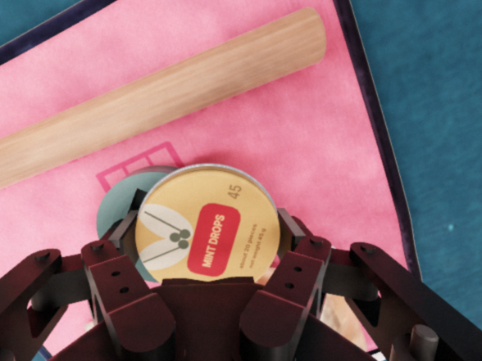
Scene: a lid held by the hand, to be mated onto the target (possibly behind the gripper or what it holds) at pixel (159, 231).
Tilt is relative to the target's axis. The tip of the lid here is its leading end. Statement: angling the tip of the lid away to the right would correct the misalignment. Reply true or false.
true

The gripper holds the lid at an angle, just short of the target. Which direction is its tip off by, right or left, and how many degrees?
Left, 3 degrees

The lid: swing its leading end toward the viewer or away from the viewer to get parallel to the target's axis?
toward

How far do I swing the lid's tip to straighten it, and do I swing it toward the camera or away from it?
2°, toward the camera

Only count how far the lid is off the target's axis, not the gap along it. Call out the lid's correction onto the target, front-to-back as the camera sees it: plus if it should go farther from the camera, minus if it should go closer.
+13 mm

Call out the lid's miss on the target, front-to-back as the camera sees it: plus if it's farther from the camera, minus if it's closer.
-13 mm

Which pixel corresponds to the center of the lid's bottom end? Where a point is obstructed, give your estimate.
(208, 231)

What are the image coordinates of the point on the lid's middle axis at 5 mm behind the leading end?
(208, 236)

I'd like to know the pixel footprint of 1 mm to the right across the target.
1.7

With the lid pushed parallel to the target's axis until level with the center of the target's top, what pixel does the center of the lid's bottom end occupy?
(209, 224)
